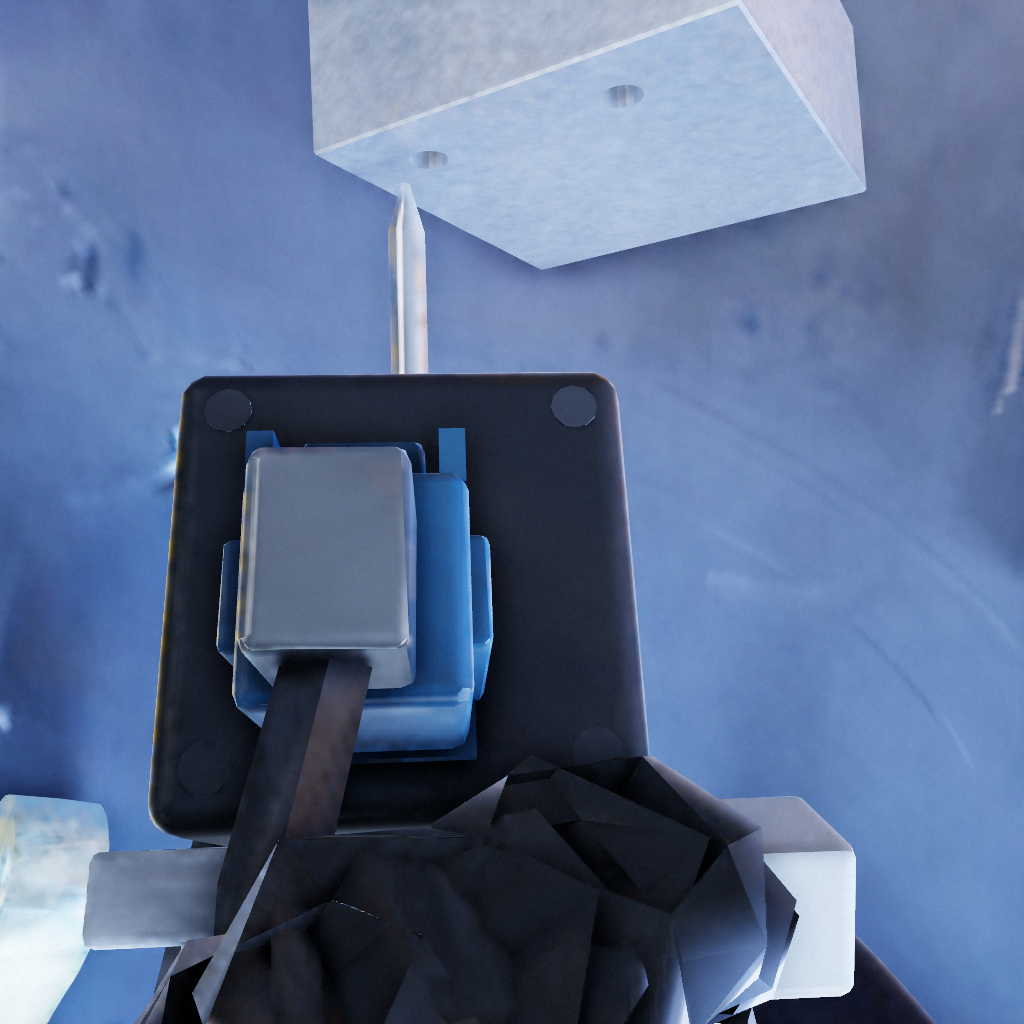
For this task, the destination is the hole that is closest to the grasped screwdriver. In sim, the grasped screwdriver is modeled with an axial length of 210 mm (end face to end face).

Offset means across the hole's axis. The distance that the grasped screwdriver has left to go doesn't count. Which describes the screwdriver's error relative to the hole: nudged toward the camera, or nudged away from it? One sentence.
It's nudged toward the camera.
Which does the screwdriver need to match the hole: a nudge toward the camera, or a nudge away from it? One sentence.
It needs a nudge away from the camera.
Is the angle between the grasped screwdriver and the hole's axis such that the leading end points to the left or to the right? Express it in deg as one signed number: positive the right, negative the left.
+1
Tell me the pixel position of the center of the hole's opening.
[428, 160]
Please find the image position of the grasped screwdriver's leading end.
[405, 184]
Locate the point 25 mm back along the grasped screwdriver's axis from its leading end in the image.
[408, 336]
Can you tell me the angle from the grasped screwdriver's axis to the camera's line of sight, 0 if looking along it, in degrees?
69°
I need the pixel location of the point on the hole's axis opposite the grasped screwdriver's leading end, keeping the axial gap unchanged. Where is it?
[430, 192]
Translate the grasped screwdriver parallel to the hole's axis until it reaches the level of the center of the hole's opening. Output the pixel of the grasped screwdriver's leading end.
[403, 151]
